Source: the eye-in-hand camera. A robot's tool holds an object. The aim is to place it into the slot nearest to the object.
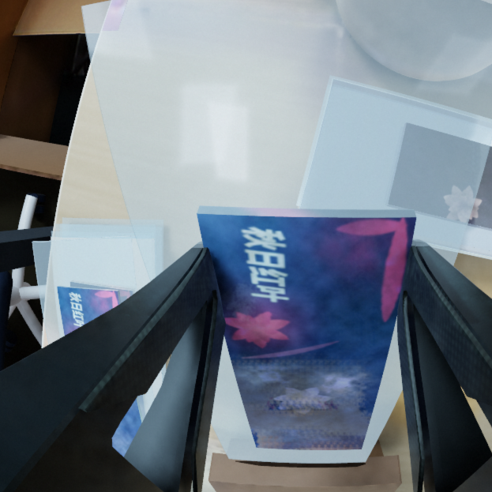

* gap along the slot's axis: 18 mm
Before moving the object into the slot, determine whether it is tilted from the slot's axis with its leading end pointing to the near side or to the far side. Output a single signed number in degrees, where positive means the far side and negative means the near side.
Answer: 0
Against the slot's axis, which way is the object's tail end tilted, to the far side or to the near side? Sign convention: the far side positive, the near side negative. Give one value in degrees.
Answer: 0
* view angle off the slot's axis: 18 degrees
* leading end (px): [297, 462]
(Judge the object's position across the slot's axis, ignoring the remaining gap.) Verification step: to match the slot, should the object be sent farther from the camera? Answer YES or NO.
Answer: YES
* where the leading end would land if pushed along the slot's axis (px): [297, 472]
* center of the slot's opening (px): [300, 464]
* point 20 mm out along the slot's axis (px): [300, 454]
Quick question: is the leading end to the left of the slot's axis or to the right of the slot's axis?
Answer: left
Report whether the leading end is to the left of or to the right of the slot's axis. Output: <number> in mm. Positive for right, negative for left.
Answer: -2
